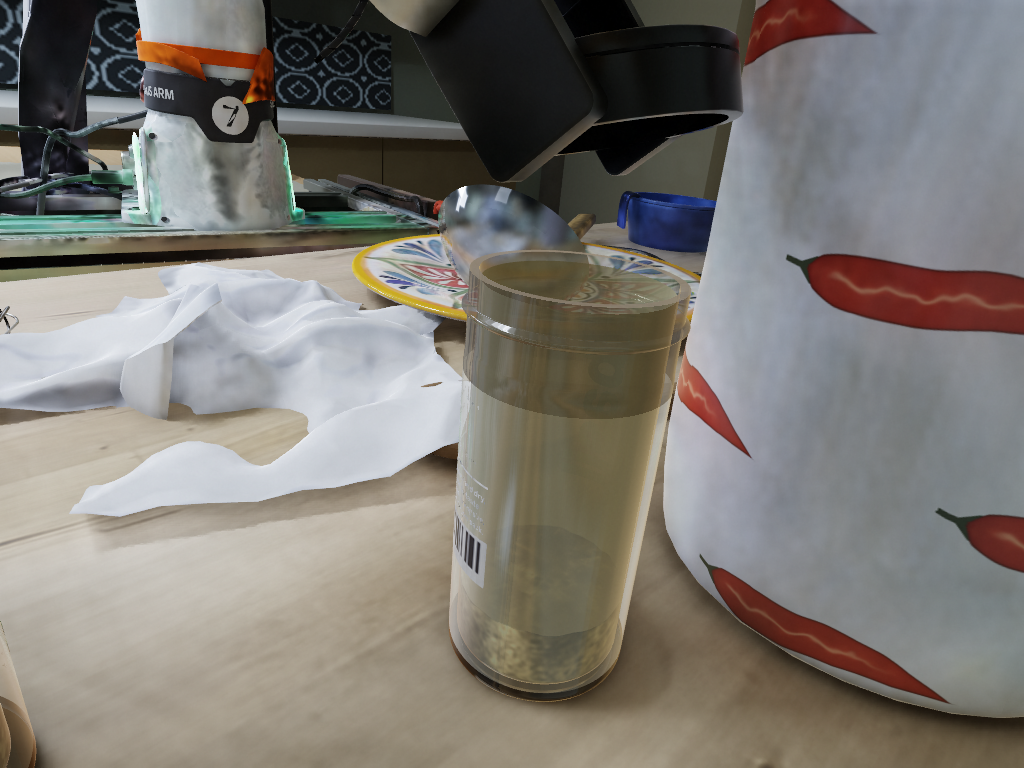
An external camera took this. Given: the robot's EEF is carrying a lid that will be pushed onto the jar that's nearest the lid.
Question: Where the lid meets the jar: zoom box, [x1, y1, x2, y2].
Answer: [300, 0, 760, 460]
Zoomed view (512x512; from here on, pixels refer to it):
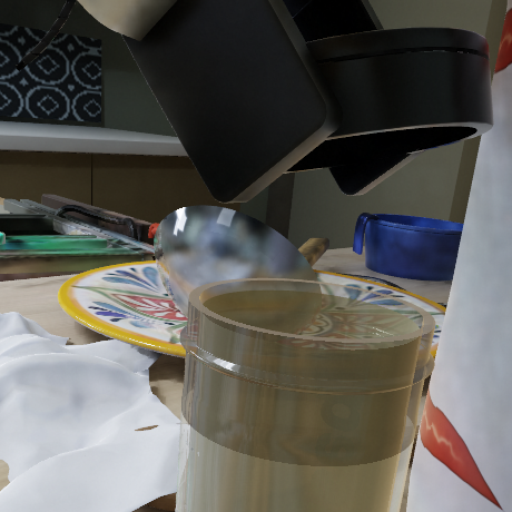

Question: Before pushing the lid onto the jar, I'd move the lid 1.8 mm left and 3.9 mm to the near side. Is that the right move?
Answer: Not yet. Tilt the lid's upper end 13 deg right and 8 deg to the near side, pivoting on its lower end. Then make that move, and push it straight on.

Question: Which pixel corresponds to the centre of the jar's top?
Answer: [311, 305]

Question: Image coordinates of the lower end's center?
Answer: [340, 153]

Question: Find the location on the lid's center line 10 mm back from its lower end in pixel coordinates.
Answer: [335, 92]

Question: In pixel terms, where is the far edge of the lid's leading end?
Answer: [342, 165]

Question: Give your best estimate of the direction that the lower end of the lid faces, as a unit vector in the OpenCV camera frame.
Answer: [0.13, 0.96, 0.25]

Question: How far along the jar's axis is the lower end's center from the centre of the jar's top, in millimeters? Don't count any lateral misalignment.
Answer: 26.5 mm

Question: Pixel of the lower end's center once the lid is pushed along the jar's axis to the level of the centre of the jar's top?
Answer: [321, 301]

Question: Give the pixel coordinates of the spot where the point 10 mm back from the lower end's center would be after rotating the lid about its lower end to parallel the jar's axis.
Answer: [349, 91]
